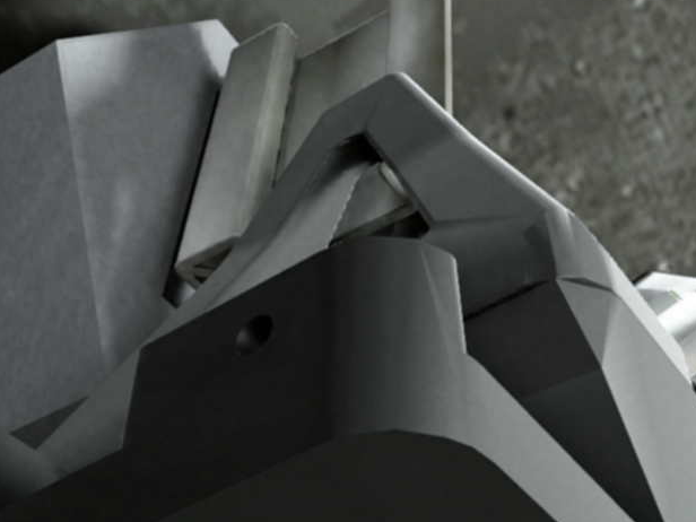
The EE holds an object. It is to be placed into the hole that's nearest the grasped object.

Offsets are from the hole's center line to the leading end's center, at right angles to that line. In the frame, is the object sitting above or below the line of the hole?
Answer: Above
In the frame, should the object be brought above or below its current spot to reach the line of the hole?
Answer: Below
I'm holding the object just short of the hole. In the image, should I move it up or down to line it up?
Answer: down
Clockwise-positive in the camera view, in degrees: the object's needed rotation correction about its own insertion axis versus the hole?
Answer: 1.9°
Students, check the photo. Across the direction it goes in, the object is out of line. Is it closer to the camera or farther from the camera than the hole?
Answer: Closer
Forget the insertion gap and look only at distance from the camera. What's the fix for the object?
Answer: Move it away from the camera.
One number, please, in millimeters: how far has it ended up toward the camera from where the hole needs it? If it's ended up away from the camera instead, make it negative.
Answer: +4.3 mm
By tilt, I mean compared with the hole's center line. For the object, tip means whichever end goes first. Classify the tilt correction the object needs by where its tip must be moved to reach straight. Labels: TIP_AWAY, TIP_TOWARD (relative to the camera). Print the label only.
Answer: TIP_TOWARD
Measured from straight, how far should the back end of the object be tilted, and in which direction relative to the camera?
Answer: 2.3°, away from the camera
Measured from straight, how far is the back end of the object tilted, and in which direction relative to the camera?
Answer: 2.3°, toward the camera
